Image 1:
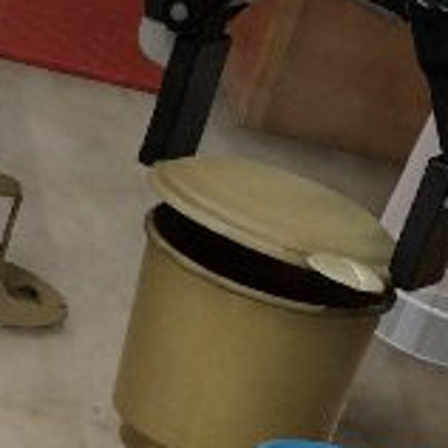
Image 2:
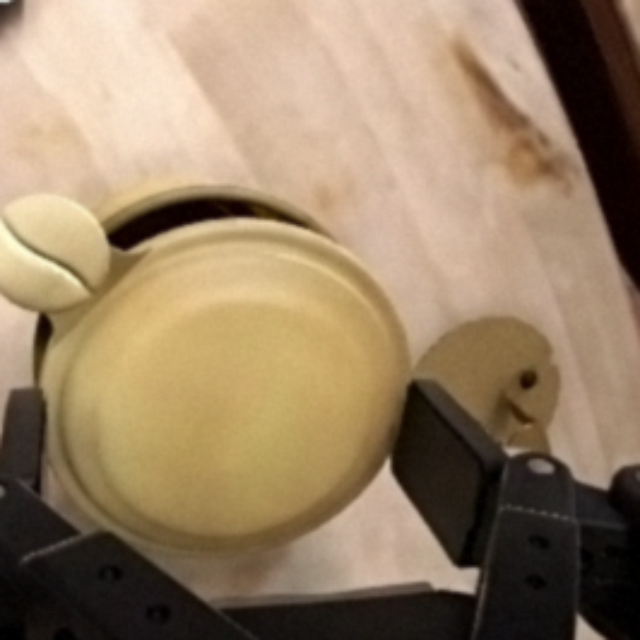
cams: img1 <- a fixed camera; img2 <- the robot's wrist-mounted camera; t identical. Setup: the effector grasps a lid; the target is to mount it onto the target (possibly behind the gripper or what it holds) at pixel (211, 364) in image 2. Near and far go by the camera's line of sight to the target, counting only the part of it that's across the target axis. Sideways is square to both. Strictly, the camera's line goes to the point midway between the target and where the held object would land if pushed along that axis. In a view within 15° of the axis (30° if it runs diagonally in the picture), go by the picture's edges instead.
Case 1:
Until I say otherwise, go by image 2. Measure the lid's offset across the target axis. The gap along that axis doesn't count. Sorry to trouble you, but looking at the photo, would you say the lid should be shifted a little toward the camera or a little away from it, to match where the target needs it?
toward
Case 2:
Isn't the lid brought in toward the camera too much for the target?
No
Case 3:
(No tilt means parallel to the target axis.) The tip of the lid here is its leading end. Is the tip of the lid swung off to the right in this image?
Yes.
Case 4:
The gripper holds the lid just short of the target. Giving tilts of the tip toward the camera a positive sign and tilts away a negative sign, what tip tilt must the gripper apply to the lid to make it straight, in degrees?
-4°
